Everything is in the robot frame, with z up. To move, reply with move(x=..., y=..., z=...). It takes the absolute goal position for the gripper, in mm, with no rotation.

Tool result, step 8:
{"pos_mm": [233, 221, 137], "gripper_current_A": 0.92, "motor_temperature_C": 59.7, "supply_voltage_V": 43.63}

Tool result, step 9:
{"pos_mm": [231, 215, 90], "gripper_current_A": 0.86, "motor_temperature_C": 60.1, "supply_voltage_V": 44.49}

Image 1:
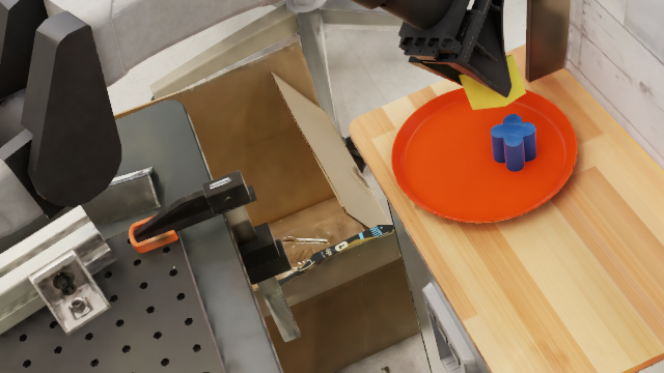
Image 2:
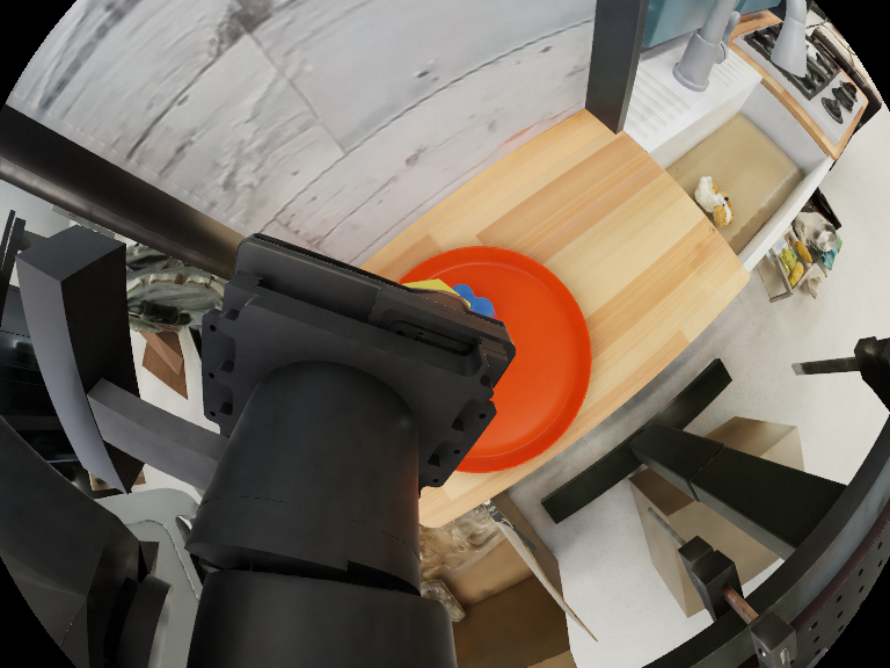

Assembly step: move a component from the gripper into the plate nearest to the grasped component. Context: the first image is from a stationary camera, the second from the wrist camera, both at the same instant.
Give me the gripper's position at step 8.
[233, 221, 137]
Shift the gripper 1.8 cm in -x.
move(x=213, y=215, z=90)
